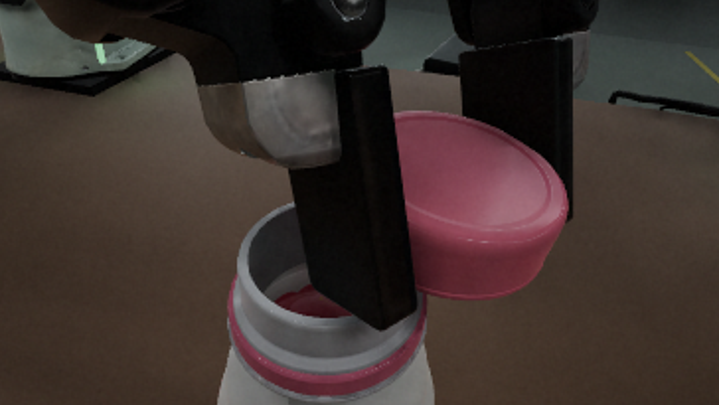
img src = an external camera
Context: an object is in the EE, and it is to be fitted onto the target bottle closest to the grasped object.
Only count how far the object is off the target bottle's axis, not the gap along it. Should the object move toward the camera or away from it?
toward
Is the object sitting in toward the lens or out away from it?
out
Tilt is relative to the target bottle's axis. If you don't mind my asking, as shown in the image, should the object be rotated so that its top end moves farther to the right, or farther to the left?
Its top end should move 6° farther to the left.
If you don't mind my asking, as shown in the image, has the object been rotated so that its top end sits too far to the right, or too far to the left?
Its top end sits 6° too far to the right.
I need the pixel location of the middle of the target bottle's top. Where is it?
[330, 250]
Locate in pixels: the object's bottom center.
[439, 214]
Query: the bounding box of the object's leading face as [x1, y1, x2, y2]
[336, 154, 544, 301]
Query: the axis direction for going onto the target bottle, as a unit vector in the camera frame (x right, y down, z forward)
[-0.06, 0.81, 0.58]
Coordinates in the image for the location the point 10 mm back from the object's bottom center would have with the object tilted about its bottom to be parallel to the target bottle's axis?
[448, 171]
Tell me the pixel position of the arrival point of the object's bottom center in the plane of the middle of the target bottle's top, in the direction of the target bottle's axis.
[434, 239]
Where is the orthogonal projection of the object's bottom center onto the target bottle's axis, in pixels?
[330, 224]
